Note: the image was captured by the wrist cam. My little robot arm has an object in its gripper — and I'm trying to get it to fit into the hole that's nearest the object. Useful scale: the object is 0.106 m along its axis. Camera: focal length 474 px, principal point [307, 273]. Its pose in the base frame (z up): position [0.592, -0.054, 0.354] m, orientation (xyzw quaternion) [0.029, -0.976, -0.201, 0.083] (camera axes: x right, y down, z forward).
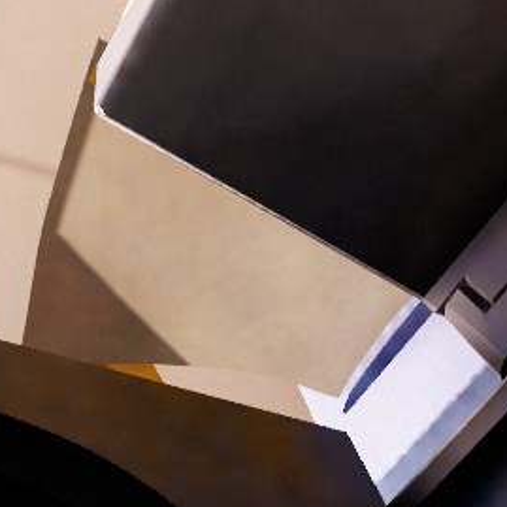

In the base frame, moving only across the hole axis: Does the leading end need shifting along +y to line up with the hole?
Yes

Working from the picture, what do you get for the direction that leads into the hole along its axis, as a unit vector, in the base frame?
[-0.83, 0.50, -0.25]

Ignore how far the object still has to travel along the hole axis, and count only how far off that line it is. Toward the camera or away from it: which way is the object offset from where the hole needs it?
Away

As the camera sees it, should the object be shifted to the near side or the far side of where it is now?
the near side

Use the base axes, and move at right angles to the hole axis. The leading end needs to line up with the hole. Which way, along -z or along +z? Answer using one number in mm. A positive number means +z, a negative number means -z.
3.2

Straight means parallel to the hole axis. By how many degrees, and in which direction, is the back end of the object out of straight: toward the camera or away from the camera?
8.0°, toward the camera

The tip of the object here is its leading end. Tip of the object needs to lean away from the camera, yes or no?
No

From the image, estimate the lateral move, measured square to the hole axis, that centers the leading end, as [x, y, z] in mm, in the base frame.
[0.0, 1.6, 3.2]
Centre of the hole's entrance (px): [398, 340]
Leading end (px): [391, 328]
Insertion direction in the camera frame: [0.74, 0.37, 0.56]
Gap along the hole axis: 2.1 mm
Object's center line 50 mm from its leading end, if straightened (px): [264, 266]
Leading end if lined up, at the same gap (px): [394, 338]
